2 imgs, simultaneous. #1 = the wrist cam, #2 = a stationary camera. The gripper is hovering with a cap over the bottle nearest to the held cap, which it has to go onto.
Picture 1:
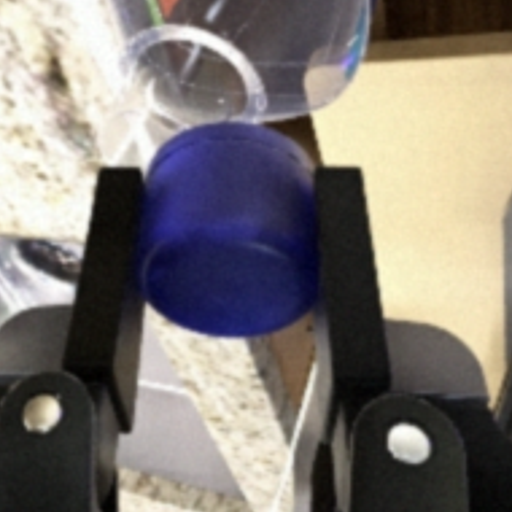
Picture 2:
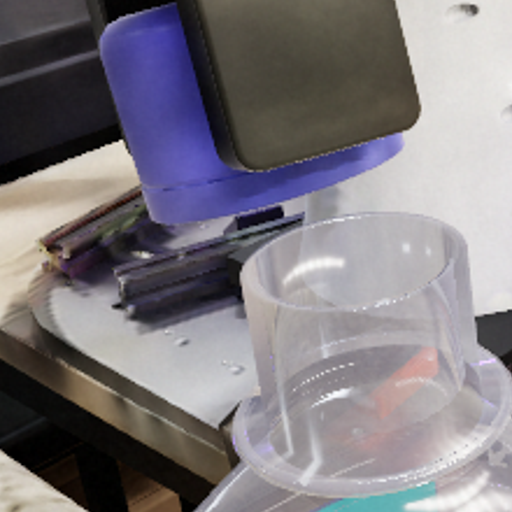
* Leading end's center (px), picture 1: (230, 185)
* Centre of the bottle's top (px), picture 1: (156, 154)
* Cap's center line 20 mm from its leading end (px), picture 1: (228, 276)
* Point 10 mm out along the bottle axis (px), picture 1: (138, 192)
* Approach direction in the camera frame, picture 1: [0.35, -0.68, 0.64]
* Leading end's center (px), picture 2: (280, 180)
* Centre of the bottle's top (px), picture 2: (355, 259)
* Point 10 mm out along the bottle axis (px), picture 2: (343, 177)
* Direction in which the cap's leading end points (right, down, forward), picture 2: [0.25, 0.95, 0.20]
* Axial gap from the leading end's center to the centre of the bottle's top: 0.0048 m
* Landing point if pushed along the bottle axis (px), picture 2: (286, 217)
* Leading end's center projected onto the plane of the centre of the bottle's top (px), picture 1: (237, 166)
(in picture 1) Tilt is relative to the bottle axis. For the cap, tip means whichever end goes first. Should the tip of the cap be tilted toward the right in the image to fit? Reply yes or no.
yes
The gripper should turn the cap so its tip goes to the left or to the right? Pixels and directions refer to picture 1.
So the tip goes to the right.
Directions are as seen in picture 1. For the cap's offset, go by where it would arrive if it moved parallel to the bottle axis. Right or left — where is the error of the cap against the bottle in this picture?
Right
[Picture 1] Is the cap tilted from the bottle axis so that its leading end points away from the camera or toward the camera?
Away
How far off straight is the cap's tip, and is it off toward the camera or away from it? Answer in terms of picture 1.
8°, away from the camera
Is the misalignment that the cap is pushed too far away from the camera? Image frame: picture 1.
No
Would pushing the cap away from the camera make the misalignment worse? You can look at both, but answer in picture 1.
No
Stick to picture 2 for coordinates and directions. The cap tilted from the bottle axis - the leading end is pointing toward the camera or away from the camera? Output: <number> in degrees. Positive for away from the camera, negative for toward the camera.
-13
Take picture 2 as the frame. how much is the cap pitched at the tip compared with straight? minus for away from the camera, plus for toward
+13°
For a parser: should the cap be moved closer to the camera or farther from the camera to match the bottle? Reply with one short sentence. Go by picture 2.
It should be moved closer to the camera.
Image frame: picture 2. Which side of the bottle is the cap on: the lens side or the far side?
the far side
